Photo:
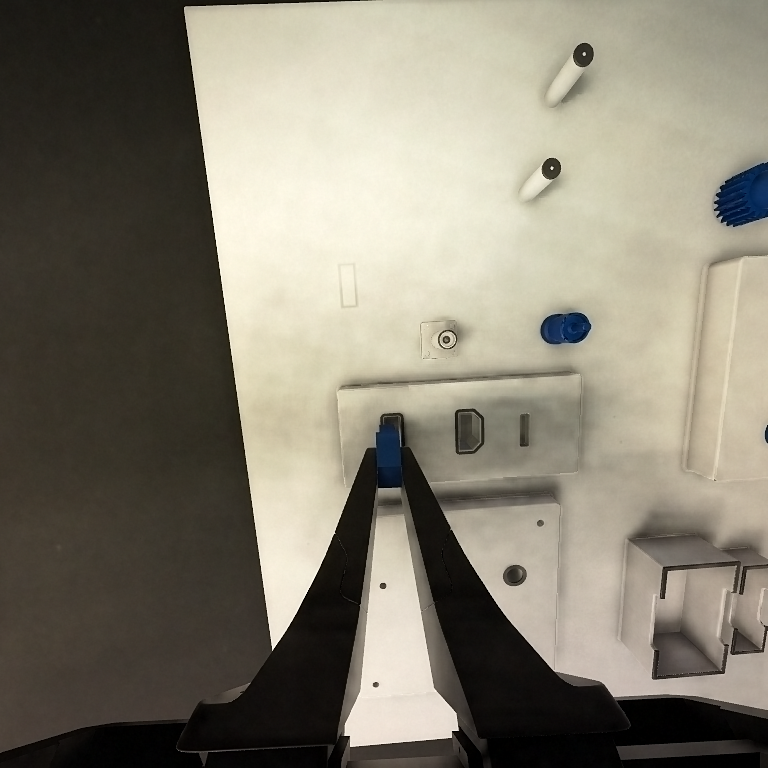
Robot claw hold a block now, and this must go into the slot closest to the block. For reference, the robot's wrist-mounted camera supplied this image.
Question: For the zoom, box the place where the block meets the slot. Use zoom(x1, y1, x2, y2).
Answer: zoom(340, 380, 460, 500)
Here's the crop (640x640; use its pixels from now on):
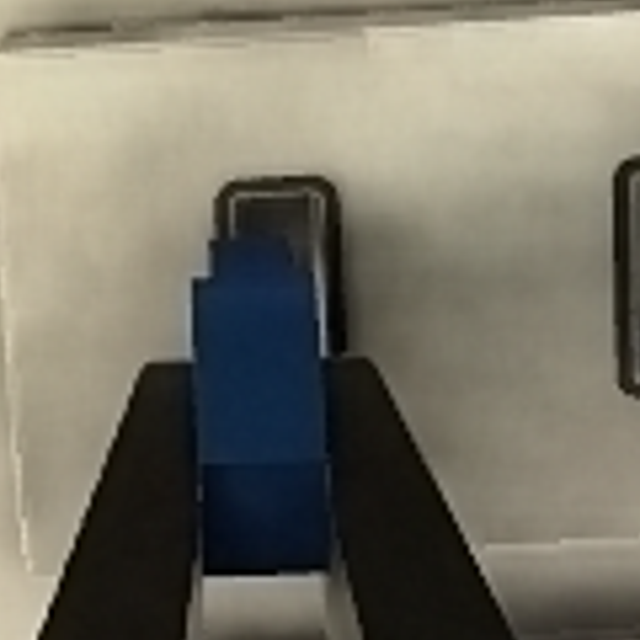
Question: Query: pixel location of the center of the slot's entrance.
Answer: x=282, y=302
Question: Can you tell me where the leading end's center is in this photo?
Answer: x=251, y=330
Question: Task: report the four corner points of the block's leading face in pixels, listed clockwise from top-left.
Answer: x=209, y=238, x=288, y=235, x=290, y=419, x=215, y=421
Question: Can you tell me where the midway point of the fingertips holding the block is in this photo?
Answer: x=244, y=388
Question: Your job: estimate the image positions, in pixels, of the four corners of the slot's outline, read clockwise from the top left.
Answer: x=234, y=199, x=319, y=194, x=329, y=402, x=246, y=407
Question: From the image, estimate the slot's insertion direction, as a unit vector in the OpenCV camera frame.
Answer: [-0.03, -0.15, 0.99]
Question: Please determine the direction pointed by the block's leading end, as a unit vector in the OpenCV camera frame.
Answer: [-0.03, -0.32, 0.95]
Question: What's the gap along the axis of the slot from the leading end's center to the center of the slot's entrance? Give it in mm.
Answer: 5 mm
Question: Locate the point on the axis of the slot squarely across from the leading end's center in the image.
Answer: x=286, y=322
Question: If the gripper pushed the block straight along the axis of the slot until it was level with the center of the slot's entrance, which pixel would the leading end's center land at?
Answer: x=248, y=310
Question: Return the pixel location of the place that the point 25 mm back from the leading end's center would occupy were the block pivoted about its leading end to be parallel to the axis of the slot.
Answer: x=265, y=456
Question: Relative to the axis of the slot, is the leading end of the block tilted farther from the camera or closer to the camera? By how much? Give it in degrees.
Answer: closer, 10 degrees
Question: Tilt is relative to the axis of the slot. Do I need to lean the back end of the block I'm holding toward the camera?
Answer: Yes.
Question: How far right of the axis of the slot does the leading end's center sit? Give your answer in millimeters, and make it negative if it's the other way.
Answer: -3
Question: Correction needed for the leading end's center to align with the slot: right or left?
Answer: right
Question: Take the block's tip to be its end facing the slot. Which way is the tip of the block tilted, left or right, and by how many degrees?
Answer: Right, 2 degrees
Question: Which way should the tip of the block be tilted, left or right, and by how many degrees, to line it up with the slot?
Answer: Left, 2 degrees
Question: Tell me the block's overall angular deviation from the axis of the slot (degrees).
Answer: 10 degrees
